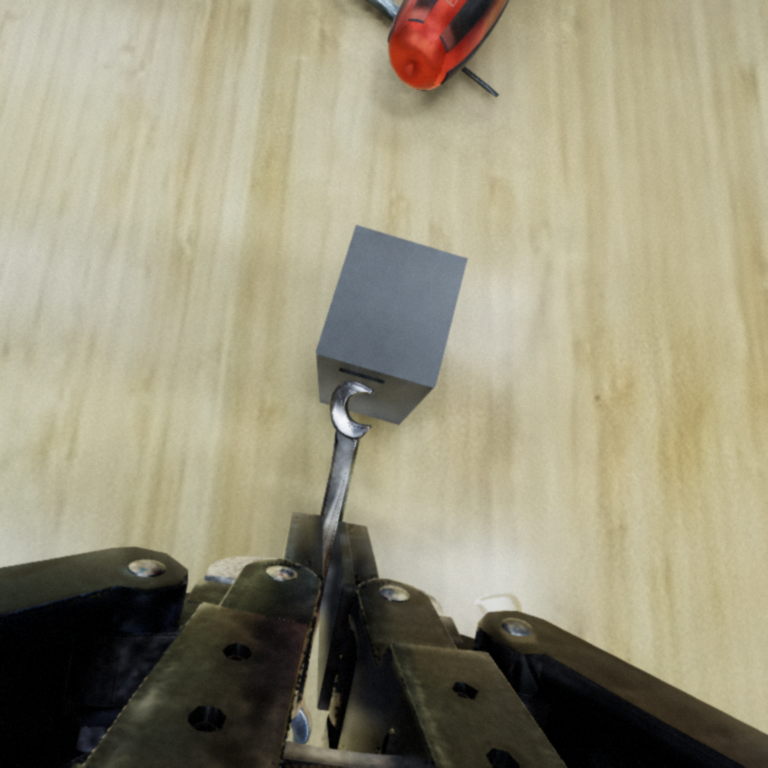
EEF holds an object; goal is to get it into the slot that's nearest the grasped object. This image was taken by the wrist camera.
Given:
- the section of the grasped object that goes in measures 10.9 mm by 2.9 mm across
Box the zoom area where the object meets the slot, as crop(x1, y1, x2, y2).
crop(210, 310, 460, 560)
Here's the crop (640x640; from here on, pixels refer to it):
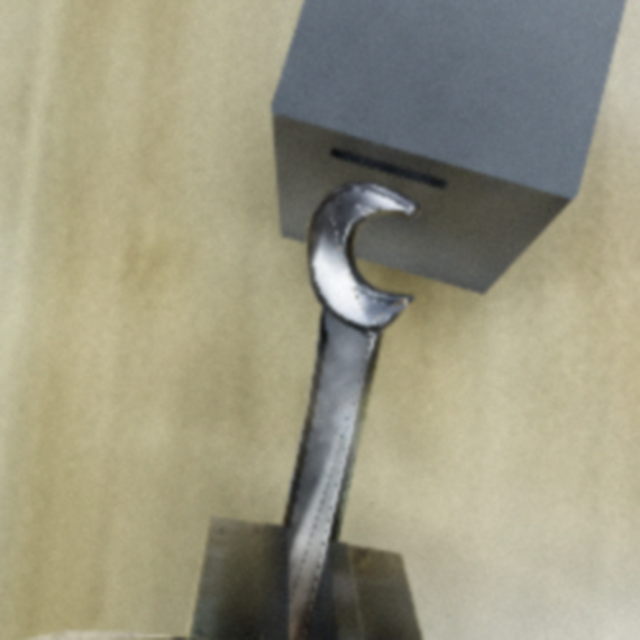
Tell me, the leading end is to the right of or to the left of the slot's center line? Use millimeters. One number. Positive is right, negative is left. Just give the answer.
-0.4
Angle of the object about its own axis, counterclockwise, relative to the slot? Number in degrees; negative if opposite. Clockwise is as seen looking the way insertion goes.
9
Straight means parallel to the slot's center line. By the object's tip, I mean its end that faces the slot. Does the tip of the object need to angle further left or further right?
Further right
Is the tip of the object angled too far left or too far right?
Too far left
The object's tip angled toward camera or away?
toward
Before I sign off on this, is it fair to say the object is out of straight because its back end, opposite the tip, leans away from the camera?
Yes
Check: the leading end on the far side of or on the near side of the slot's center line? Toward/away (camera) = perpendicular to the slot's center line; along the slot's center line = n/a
Near side
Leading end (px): (380, 183)
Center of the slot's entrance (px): (389, 168)
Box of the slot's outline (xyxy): [330, 148, 449, 188]
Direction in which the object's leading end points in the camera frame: [0.21, -0.98, -0.01]
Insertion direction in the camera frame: [0.26, -0.93, 0.25]
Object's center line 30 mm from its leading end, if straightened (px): (285, 511)
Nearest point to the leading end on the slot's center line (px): (382, 193)
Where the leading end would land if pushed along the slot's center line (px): (387, 158)
